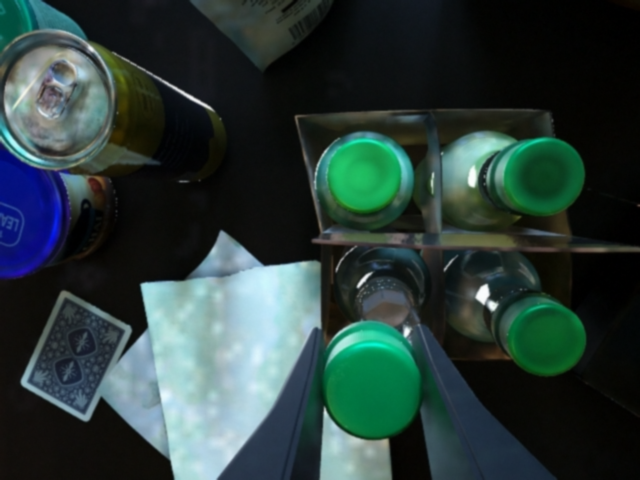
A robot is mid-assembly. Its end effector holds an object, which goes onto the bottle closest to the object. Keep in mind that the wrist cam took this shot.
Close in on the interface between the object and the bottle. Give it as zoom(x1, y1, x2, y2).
zoom(250, 260, 450, 460)
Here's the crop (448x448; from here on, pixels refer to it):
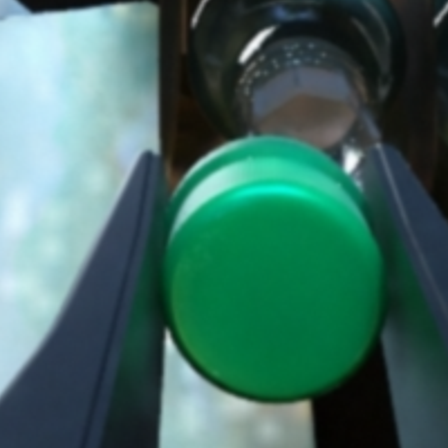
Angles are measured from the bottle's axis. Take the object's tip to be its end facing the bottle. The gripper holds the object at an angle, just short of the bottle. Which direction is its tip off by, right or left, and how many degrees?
Left, 2 degrees
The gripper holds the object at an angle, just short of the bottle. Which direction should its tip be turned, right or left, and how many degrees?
Right, 2 degrees
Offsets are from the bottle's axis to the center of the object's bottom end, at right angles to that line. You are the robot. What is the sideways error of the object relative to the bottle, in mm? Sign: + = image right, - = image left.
-7 mm
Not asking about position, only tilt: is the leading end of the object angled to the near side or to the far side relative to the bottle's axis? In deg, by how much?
Far side, 2°
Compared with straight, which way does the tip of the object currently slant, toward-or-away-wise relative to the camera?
Away from the camera
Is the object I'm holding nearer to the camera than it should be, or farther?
It's farther than it should be.
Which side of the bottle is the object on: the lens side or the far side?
the far side
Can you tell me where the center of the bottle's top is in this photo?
[312, 150]
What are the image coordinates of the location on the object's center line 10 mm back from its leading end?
[270, 264]
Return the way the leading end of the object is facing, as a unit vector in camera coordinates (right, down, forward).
[0.08, -0.07, 0.99]
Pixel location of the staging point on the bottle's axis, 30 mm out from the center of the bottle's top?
[325, 222]
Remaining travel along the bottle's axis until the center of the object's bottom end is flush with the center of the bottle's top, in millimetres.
29 mm
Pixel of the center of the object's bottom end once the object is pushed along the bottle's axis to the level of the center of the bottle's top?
[265, 164]
